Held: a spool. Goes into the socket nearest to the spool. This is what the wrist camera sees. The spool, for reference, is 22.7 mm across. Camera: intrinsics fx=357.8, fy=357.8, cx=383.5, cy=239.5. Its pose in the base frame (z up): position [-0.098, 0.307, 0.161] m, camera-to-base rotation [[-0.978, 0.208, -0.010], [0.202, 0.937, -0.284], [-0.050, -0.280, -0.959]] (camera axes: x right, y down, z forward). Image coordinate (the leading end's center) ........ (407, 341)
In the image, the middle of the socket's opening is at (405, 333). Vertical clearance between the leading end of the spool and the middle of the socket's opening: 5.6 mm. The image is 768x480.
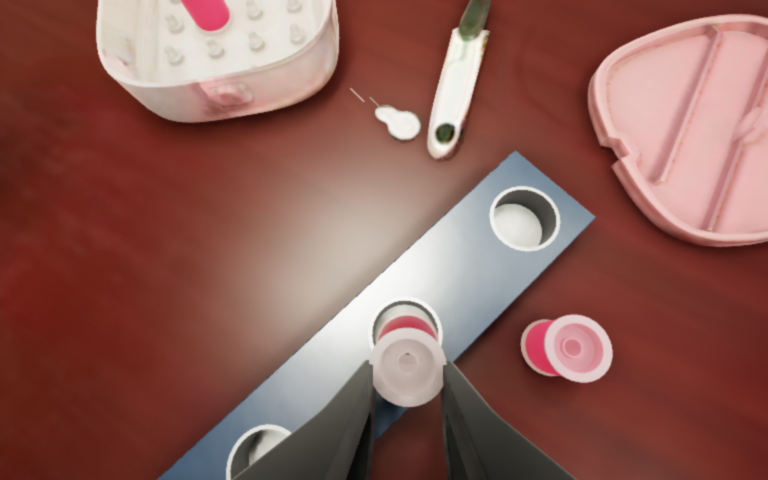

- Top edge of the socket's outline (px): (404, 300)
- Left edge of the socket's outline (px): (372, 333)
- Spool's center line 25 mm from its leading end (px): (407, 364)
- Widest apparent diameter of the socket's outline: 69 px
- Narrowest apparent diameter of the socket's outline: 66 px
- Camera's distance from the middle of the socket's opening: 14.2 cm
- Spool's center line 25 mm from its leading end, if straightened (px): (408, 341)
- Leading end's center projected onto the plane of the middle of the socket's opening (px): (407, 341)
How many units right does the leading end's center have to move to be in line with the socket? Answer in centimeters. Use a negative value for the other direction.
-0.07
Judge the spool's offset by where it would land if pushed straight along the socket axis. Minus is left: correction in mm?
-0.7 mm
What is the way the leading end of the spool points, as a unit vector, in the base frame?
[-0.07, -0.26, -0.96]
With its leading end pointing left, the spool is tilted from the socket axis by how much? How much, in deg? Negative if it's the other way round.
-1
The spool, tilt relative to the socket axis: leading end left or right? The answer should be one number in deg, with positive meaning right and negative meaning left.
1
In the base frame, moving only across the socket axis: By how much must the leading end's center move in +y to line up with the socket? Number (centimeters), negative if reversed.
-0.31
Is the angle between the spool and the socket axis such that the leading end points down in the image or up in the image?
Up
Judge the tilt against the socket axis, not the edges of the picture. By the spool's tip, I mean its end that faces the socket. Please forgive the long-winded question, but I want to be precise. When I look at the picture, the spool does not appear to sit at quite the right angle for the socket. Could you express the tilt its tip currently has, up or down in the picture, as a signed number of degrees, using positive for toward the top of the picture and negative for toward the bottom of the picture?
+16°
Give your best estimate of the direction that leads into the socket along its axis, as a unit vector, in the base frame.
[0.00, 0.00, -1.00]
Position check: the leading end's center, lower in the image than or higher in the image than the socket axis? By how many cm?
Lower, 0.30 cm
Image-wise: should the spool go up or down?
Up
